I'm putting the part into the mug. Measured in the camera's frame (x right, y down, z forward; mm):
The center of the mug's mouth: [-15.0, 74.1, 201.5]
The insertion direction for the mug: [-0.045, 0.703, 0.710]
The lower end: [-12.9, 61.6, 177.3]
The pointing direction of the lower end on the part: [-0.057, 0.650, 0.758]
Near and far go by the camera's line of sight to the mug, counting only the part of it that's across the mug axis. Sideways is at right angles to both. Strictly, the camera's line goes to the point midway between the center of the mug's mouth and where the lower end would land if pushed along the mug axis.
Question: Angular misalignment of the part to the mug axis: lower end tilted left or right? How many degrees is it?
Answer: 0 deg

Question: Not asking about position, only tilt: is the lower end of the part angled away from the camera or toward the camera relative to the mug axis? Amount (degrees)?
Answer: away, 4 deg

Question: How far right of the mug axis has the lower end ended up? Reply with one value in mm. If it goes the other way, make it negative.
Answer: 0

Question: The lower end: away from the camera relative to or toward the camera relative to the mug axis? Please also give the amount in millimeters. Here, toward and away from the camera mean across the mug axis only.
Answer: toward, 8 mm
